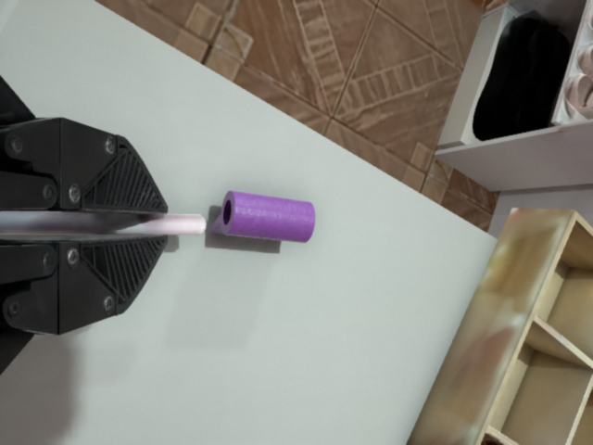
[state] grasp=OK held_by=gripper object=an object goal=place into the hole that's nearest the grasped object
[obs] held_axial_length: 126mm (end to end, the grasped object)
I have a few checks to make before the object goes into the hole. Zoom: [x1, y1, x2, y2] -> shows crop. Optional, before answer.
[130, 170, 270, 310]
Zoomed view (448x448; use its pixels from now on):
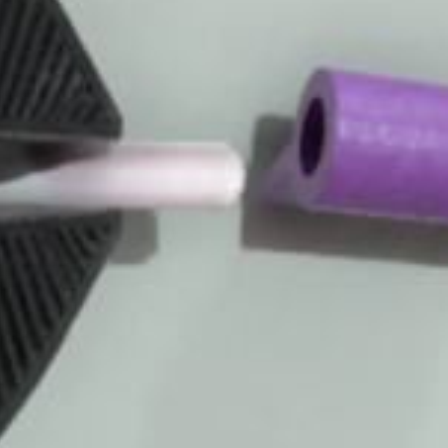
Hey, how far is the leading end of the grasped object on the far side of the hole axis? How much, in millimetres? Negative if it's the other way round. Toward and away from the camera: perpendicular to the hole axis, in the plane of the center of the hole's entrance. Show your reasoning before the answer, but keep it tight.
Leading end at (240, 176), hole at (312, 136)
Gap along the axis ≈ 12.9 mm
Pushed straight in, it lands at (329, 186)
Its miss has a component of 23.4 px toward the camera
Scale that way ≈ 2.04 px/mm
Offset = 23.4 / 2.04 = 11.5 mm
Final answer: -11.5
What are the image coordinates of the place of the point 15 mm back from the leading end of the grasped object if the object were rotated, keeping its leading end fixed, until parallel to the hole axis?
(129, 164)
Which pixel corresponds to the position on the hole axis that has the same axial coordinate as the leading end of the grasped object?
(226, 126)
